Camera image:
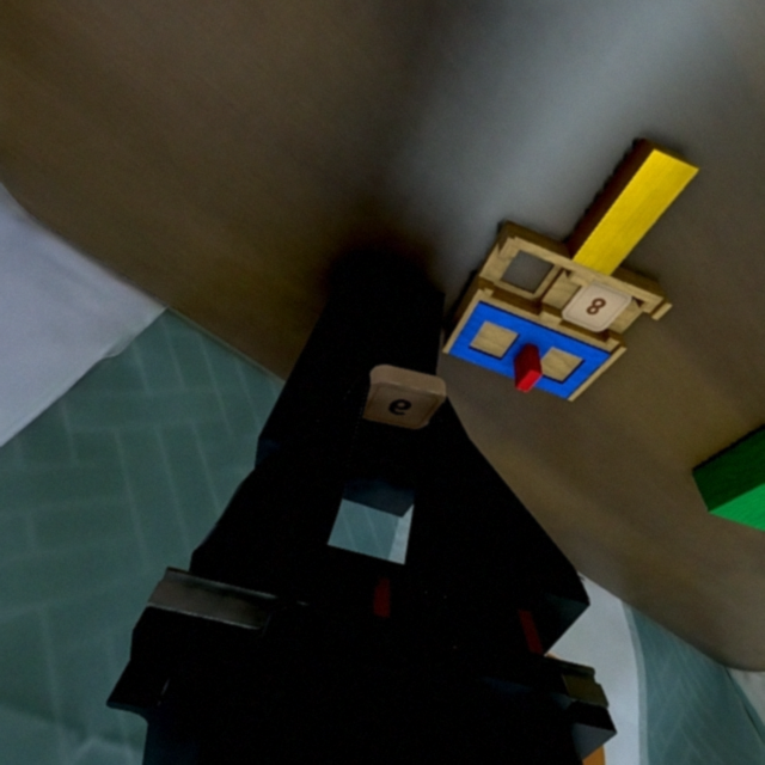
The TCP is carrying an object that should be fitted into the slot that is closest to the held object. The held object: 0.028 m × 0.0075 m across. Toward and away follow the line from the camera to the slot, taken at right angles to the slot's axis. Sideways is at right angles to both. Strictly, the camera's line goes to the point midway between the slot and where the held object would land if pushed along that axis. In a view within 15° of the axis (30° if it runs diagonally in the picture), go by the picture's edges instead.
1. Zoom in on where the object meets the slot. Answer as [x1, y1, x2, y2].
[330, 330, 470, 470]
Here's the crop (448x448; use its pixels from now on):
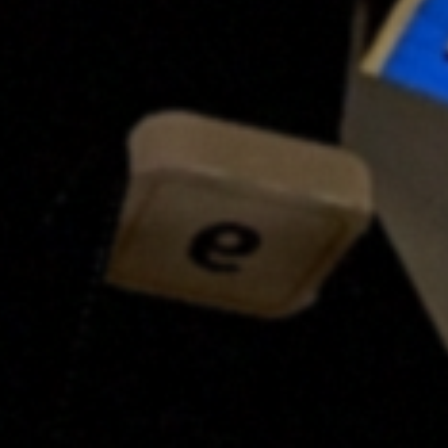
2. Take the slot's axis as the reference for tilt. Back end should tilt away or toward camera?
away
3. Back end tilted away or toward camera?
toward
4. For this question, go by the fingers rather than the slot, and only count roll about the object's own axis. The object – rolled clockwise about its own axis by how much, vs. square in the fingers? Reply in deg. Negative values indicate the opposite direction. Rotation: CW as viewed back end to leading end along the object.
-6
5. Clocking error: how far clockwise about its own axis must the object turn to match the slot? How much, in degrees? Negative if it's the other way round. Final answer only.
8
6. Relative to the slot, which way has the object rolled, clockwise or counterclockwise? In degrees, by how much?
Counterclockwise, 8°
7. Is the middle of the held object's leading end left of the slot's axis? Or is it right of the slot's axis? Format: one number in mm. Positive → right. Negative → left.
1.9
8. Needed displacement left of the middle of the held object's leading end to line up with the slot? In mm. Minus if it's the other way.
1.9
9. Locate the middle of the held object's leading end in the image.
(190, 278)
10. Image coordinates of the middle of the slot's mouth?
(167, 289)
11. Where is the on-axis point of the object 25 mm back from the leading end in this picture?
(256, 171)
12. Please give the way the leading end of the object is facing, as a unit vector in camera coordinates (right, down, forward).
[-0.28, 0.54, 0.79]
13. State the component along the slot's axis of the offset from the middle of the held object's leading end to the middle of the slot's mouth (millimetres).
1.7 mm
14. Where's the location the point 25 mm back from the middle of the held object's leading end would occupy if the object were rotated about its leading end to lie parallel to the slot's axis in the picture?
(259, 147)
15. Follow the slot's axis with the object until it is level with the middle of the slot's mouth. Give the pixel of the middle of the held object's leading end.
(186, 286)
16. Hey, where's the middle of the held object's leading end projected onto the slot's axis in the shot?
(171, 281)
